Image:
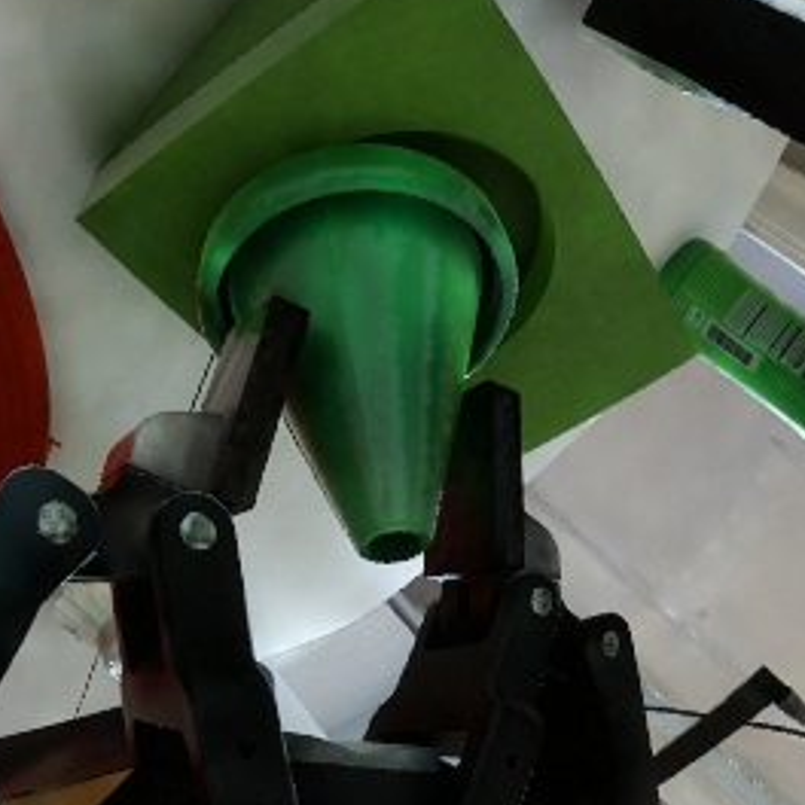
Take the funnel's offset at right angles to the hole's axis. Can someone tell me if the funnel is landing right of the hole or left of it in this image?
It's landing left of it.
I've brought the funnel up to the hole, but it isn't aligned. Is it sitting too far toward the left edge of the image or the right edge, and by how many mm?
The left edge, 11 mm
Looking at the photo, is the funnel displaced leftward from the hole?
Yes
